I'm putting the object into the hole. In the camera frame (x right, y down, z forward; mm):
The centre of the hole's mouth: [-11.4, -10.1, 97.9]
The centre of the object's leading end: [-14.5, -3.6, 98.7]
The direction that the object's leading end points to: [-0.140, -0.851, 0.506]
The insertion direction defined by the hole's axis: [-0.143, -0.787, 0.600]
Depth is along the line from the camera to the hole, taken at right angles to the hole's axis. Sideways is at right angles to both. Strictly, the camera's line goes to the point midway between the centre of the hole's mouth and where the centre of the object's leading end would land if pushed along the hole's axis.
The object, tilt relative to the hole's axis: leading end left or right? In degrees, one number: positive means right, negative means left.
0
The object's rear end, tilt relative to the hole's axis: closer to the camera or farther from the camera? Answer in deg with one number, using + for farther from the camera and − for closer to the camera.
7
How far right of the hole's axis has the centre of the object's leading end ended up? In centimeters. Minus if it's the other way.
-0.35
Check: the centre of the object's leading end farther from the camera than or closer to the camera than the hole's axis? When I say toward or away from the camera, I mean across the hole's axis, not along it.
Farther
